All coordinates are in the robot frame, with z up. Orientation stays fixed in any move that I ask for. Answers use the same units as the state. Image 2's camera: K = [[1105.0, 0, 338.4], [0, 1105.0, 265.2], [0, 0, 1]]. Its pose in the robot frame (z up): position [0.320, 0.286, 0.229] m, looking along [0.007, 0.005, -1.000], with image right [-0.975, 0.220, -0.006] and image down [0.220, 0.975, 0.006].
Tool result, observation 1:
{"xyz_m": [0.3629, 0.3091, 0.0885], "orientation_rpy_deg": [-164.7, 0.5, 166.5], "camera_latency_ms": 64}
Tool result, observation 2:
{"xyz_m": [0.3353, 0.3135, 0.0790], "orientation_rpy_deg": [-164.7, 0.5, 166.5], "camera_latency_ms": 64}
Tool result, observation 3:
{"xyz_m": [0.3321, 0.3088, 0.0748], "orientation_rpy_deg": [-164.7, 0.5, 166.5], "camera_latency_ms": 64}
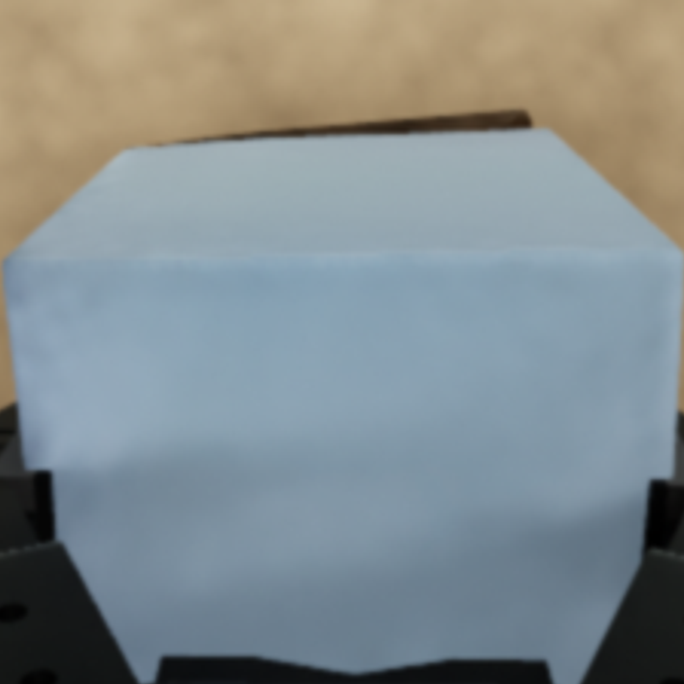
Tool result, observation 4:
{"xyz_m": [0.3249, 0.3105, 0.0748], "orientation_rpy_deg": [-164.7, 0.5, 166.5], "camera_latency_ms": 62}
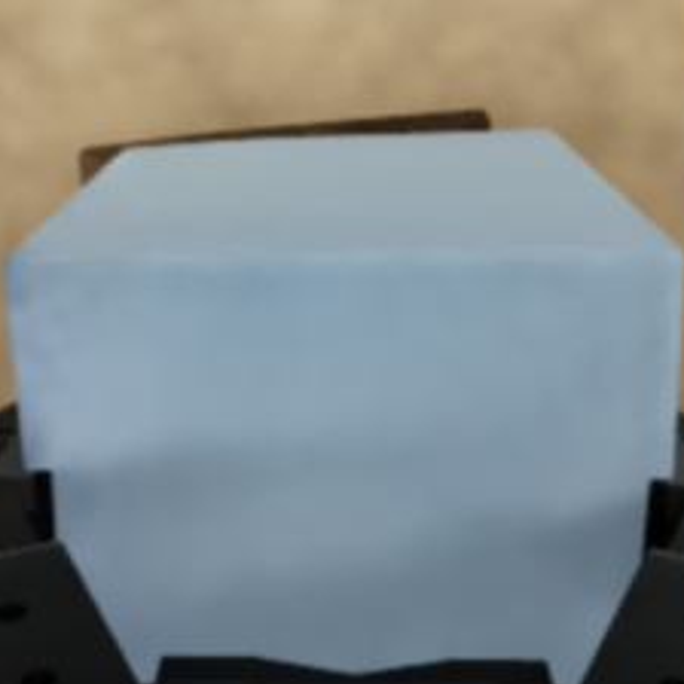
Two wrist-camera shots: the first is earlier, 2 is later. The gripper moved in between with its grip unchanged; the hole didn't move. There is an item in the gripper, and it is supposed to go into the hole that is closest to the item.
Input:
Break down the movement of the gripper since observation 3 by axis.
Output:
[-0.0072, 0.0017, 0.0000]
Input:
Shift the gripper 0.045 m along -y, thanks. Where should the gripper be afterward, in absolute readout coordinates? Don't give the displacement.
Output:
[0.3249, 0.2655, 0.0748]
